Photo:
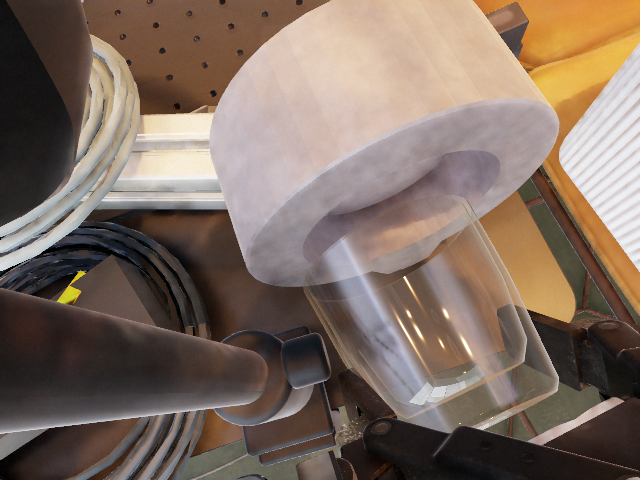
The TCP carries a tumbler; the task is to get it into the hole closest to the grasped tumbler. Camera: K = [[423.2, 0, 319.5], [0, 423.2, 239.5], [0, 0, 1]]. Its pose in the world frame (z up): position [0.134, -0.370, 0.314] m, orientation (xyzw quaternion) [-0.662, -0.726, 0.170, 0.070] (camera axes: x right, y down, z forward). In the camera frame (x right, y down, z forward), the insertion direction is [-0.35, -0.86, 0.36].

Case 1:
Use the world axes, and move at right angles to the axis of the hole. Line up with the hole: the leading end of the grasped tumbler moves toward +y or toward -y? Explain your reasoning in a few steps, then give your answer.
Move to the right ≈ 10.7 mm, along [-0.45, 0.87, 0.18]
Move away from the viewer ≈ -20.5 mm, along [-0.08, 0.16, -0.98]
y: 10.7 × 0.87 + -20.5 × 0.16 = 6.0 mm
So: +y

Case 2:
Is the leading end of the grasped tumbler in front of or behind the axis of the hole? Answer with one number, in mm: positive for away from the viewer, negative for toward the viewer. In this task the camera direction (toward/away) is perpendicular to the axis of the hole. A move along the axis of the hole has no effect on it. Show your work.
Leading end at (388, 255), hole at (400, 217)
Gap along the axis ≈ 5.5 mm
Pushed straight in, it lands at (382, 244)
Its miss has a component of 16.1 px away from the viewer
Scale that way ≈ 0.79 px/mm
Offset = 16.1 / 0.79 = 20.4 mm
So: 20.4

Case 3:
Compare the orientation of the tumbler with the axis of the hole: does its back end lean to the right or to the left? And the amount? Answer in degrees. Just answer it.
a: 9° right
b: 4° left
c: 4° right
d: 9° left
c

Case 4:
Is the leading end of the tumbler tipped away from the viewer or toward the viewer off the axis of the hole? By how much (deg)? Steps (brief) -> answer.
If it were straight, the tumbler would be seen about 74° from end-on
It's seen about 69° from end-on
Its back end leans 74 - 69 = 5° toward the viewer, so its leading end points away from the viewer
So: away, 5°

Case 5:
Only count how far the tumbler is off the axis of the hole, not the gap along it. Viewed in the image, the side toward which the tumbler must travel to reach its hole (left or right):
Right

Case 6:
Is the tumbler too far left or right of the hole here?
left

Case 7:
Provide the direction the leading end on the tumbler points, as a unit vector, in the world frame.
[-0.86, -0.50, -0.10]

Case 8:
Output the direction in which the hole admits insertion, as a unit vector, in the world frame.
[-0.89, -0.46, 0.00]

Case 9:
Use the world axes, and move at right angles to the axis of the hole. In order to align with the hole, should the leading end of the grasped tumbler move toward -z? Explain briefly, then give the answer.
Move to the right ≈ 10.7 mm, along [-0.45, 0.87, 0.18]
Move away from the viewer ≈ -20.5 mm, along [-0.08, 0.16, -0.98]
z: 10.7 × 0.18 + -20.5 × -0.98 = 22.0 mm
So: no

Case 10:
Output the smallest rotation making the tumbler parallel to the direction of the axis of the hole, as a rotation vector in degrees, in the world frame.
[-3, 5, -3]
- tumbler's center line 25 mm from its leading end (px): (417, 307)
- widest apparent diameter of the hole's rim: 218 px
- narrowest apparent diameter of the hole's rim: 73 px
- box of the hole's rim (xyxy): [302, 150, 500, 266]
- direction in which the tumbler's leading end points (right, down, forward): [-0.39, -0.80, 0.45]
